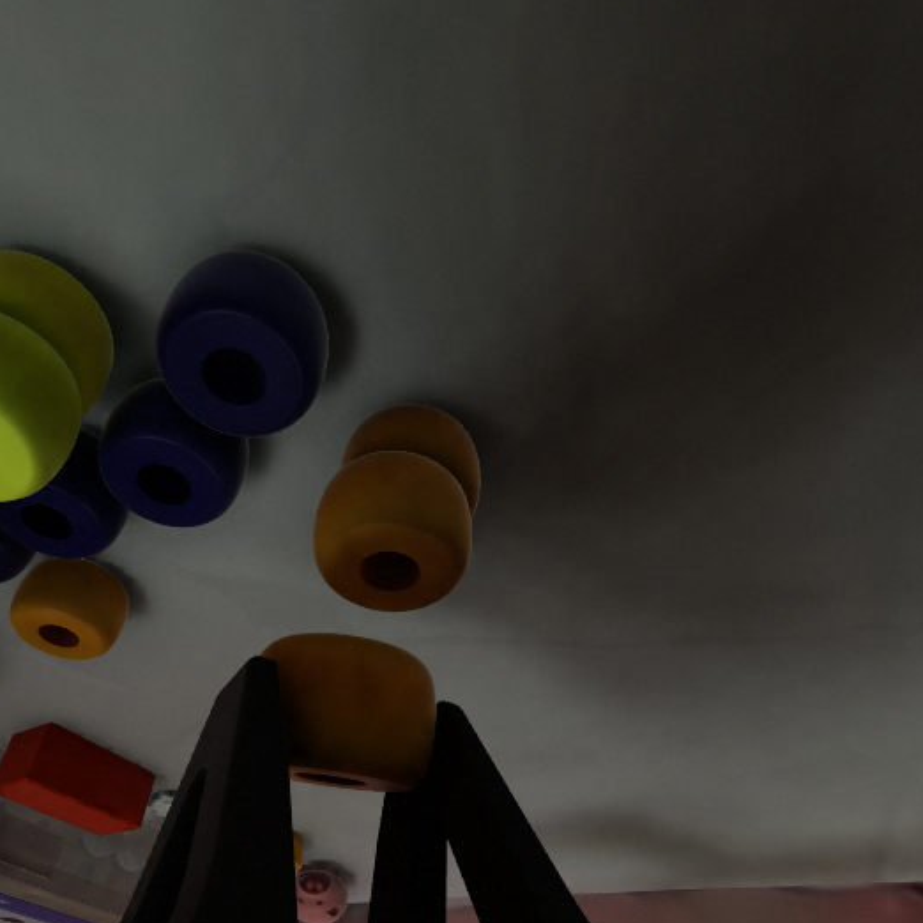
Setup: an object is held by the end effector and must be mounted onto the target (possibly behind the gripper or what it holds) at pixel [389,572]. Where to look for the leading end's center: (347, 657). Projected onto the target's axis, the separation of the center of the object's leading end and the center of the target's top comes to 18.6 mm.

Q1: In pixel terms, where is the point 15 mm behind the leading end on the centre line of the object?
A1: (333, 755)

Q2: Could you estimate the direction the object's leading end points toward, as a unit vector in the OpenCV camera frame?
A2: [0.13, -0.92, 0.38]

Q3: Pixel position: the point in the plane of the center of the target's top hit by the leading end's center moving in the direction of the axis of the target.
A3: (357, 567)

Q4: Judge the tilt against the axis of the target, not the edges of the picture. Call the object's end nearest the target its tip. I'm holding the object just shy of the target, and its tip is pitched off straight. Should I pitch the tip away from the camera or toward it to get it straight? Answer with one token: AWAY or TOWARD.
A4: AWAY

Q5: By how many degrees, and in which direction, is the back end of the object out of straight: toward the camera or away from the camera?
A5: 17°, away from the camera

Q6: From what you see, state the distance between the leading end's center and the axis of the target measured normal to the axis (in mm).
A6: 5.6 mm
